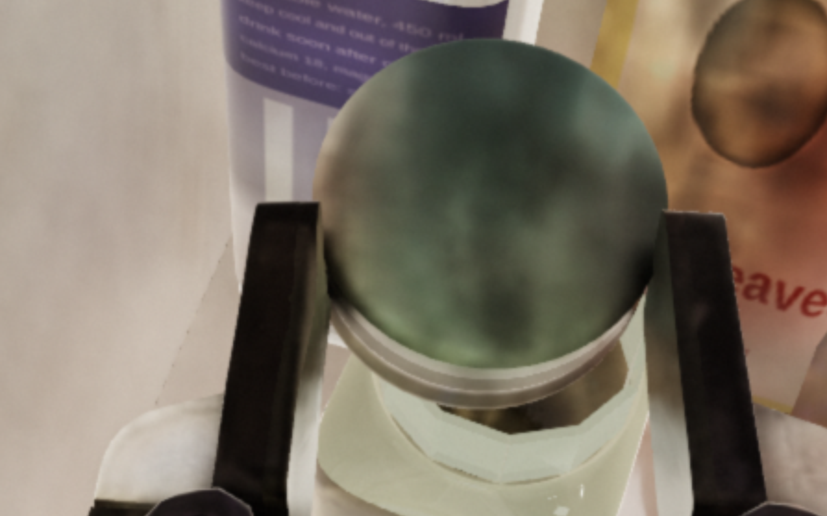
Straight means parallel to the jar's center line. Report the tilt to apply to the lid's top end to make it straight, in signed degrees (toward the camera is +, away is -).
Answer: -11.2°
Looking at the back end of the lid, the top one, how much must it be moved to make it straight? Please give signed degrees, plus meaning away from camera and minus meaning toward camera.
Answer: +11.2°
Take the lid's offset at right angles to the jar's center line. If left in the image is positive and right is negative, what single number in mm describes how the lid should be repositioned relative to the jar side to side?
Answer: -6.7 mm
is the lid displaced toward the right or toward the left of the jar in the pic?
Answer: toward the left
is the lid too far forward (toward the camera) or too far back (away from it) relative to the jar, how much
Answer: too far back, 0.8 mm
